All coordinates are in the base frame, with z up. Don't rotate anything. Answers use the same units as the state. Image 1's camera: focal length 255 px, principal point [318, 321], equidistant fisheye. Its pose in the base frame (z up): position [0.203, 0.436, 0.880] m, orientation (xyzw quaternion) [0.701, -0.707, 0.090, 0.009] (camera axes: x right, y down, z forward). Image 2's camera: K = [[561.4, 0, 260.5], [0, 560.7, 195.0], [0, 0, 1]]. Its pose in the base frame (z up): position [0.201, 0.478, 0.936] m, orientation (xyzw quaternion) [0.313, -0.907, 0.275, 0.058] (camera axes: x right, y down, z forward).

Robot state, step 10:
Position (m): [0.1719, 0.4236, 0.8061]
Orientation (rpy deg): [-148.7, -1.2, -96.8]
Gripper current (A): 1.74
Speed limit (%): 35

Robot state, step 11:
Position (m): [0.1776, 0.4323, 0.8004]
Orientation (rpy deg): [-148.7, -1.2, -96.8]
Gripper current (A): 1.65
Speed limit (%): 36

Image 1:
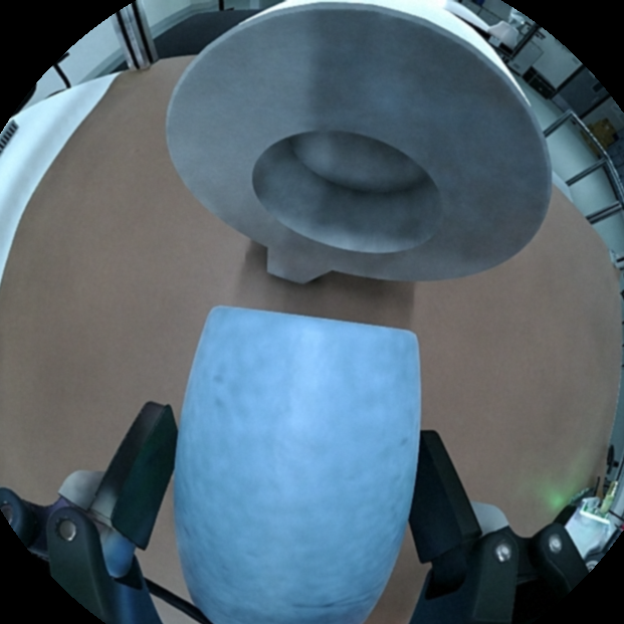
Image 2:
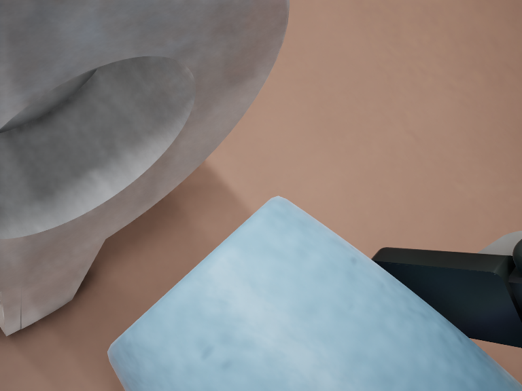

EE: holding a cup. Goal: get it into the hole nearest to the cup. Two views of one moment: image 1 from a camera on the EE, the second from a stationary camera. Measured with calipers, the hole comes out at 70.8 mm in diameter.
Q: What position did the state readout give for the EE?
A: [0.1776, 0.4323, 0.8004]
